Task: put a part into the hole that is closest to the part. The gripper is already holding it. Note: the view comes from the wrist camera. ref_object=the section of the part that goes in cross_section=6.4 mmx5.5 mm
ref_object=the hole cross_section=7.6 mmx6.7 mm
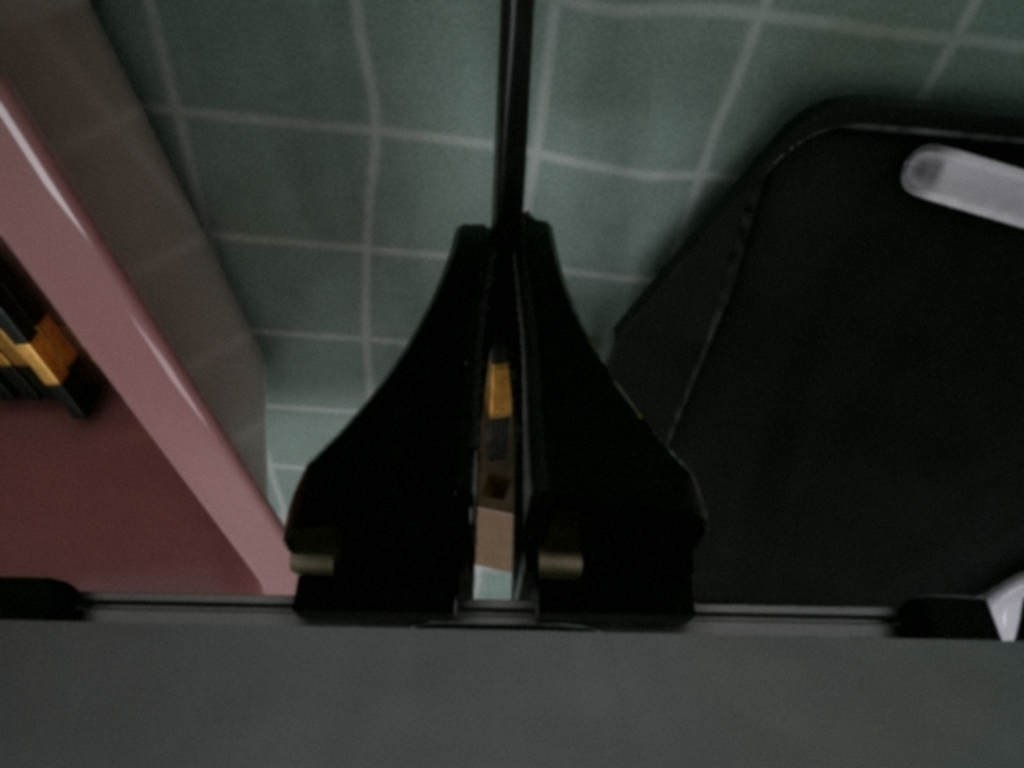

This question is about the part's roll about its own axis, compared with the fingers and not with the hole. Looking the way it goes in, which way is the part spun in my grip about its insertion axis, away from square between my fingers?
Counterclockwise
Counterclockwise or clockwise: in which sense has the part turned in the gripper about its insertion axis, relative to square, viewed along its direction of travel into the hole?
Counterclockwise
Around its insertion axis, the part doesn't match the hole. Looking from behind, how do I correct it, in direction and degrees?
Clockwise by 29°
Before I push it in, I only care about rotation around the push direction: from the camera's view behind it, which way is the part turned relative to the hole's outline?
Counterclockwise
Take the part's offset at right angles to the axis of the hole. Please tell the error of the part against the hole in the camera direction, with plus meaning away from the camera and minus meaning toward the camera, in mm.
+5.1 mm
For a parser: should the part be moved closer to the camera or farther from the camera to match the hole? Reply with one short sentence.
It should be moved closer to the camera.
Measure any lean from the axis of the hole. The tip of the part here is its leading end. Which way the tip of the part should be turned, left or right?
It should be turned to the right.
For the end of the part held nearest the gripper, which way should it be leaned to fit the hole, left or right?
left
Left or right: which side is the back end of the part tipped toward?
Right
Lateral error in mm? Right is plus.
1.2 mm
